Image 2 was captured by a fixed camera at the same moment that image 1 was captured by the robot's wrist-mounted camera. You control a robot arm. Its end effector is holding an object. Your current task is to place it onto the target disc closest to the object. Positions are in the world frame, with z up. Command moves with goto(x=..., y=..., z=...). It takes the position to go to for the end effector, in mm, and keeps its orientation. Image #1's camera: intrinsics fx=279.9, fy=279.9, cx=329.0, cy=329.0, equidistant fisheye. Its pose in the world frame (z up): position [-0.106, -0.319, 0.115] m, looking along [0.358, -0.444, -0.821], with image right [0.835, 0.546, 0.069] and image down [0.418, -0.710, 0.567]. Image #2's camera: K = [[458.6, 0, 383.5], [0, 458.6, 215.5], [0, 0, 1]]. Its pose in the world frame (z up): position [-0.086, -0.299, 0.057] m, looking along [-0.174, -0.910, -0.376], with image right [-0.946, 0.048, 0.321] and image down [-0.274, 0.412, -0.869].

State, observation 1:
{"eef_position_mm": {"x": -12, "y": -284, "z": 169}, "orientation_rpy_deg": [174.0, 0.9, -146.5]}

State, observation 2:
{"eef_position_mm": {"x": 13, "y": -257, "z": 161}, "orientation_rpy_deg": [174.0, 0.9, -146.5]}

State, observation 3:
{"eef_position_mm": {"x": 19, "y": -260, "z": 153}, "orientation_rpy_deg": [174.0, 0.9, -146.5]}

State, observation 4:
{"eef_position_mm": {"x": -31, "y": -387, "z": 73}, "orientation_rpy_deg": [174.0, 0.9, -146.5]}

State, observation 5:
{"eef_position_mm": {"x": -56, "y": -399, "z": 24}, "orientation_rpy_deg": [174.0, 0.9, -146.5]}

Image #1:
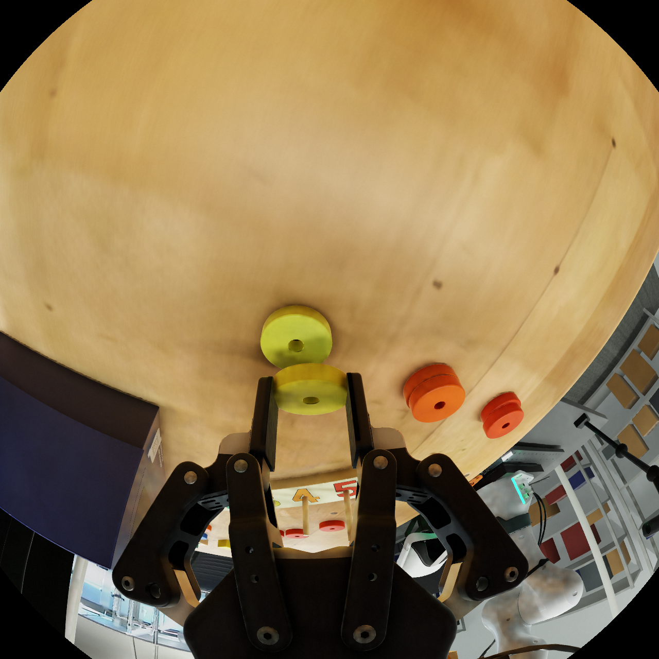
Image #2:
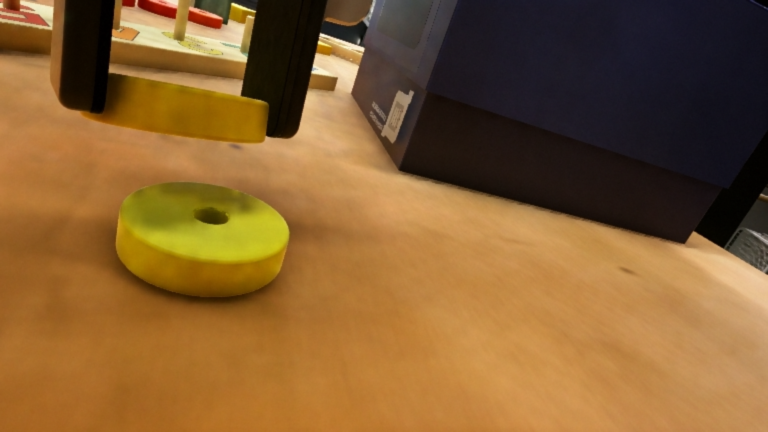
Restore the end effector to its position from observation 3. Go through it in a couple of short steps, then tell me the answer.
Now at {"x": -56, "y": -399, "z": 24}
Move by {"x": 75, "y": 139, "z": 129}
x: -56 + 75 = 19
y: -399 + 139 = -260
z: 24 + 129 = 153
Final answer: goto(x=19, y=-260, z=153)
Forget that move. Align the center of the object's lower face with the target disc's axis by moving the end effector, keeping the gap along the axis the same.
goto(x=-67, y=-393, z=24)
